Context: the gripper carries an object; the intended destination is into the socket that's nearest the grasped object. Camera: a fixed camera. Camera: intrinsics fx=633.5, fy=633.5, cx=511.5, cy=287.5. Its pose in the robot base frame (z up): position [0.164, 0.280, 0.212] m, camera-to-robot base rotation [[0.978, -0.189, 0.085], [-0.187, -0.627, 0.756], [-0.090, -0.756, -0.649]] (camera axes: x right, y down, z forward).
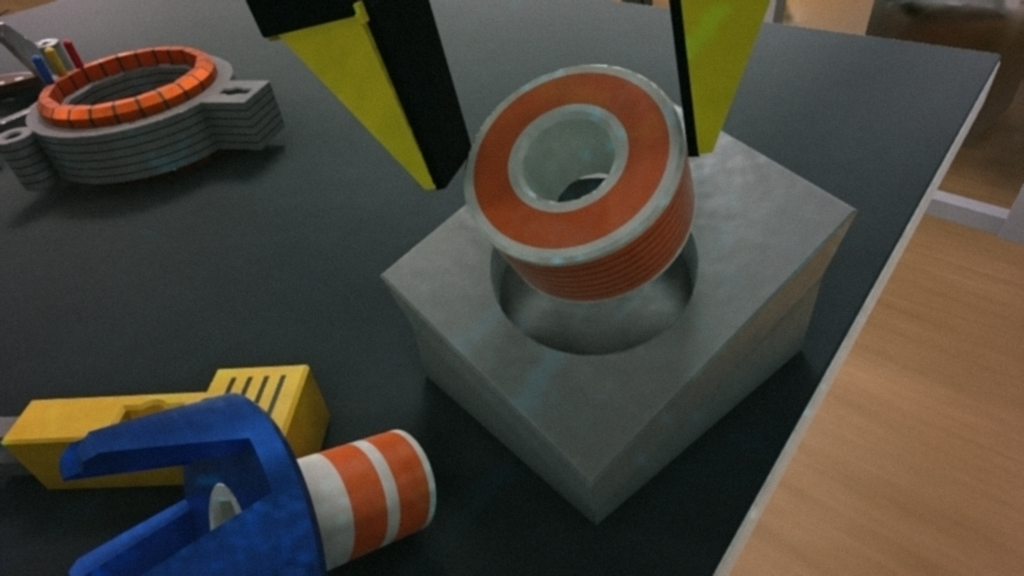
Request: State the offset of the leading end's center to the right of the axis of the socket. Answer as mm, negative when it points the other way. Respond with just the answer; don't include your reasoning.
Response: +1.5
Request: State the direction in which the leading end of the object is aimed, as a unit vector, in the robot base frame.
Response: [0.34, 0.37, -0.86]
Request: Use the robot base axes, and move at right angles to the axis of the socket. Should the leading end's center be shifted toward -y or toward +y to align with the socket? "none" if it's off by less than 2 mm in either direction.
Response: -y
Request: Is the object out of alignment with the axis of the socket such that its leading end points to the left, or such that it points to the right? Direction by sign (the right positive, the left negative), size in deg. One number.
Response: +12
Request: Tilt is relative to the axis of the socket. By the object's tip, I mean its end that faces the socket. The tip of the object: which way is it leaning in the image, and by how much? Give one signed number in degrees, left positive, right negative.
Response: -12°
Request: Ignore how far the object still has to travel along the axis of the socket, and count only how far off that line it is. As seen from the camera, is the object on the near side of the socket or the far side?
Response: far
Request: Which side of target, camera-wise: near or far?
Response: Far.
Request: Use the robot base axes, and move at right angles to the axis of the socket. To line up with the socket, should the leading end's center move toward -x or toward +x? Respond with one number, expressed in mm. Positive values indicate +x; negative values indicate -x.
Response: -2.9
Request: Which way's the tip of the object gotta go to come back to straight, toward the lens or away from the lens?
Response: Toward
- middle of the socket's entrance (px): (591, 259)
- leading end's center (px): (594, 212)
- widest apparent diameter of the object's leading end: 198 px
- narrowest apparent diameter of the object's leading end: 168 px
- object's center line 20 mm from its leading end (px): (571, 165)
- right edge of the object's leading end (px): (695, 193)
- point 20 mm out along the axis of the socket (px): (587, 208)
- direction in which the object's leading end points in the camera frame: [0.35, 0.36, 0.87]
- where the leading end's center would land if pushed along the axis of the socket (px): (595, 234)
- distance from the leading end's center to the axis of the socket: 7.1 mm
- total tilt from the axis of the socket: 13°
